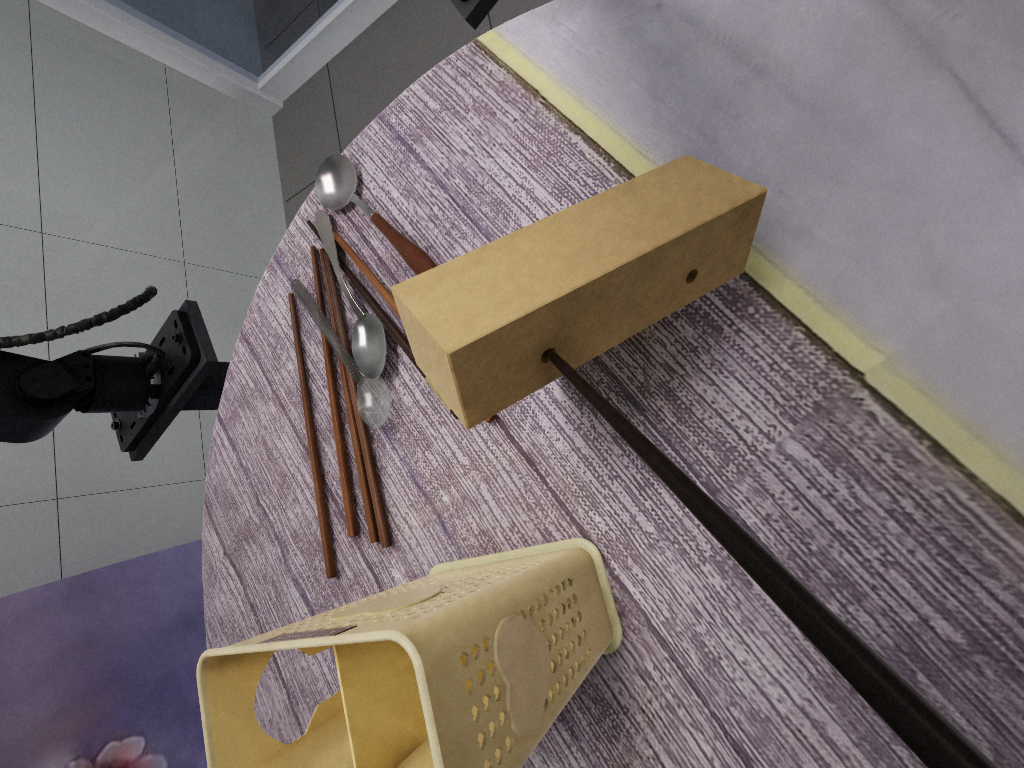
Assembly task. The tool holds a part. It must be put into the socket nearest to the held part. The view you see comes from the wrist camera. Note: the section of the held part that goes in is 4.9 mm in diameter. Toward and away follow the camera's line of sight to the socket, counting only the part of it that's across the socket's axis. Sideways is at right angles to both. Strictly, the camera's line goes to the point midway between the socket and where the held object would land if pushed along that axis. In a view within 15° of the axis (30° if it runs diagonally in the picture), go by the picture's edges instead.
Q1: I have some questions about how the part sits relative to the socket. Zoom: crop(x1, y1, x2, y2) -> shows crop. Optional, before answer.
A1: crop(510, 310, 610, 410)
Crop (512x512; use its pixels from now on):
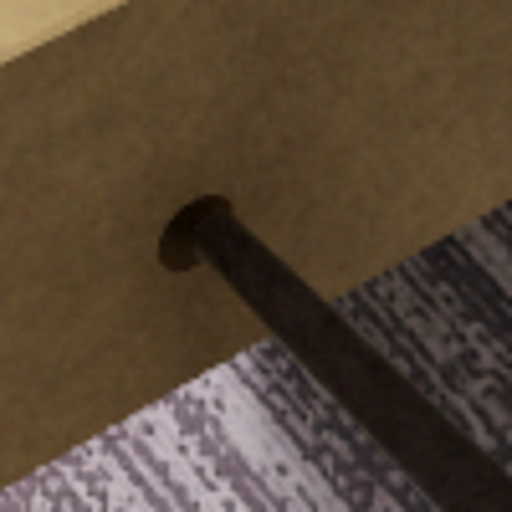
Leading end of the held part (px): [213, 231]
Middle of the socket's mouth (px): [195, 233]
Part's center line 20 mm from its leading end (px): [352, 371]
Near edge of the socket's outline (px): [175, 214]
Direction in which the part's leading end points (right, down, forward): [-0.39, -0.50, 0.78]
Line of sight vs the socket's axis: 54 degrees
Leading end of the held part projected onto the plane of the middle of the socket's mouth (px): [202, 221]
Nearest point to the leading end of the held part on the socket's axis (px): [206, 243]

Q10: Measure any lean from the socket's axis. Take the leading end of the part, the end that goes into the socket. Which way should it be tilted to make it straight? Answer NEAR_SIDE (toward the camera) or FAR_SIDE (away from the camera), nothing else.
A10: NEAR_SIDE

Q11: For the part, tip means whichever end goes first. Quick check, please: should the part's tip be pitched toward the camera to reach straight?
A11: Yes
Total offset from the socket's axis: 1.0 mm
